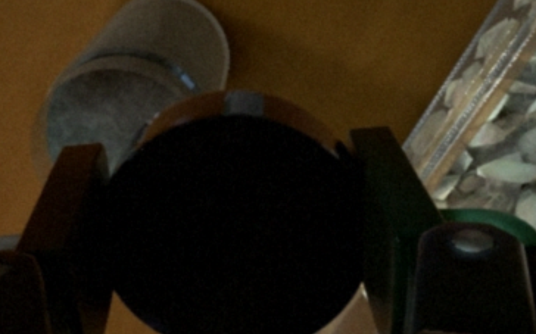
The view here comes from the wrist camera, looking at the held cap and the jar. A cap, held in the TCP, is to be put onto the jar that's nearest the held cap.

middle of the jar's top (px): (124, 142)
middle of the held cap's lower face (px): (235, 210)
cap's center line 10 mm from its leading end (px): (233, 238)
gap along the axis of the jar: 41.9 mm
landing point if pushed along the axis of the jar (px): (242, 129)
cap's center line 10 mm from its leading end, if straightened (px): (233, 237)
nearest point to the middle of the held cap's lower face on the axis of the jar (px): (84, 225)
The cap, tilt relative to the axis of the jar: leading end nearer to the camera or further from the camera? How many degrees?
2° nearer
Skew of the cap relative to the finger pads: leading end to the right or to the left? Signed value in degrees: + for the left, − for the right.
-3
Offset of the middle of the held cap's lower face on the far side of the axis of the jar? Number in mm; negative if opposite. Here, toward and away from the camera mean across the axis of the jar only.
-11.2
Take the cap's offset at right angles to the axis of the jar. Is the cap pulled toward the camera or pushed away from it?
pulled
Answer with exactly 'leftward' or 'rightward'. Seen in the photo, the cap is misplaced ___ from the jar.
rightward
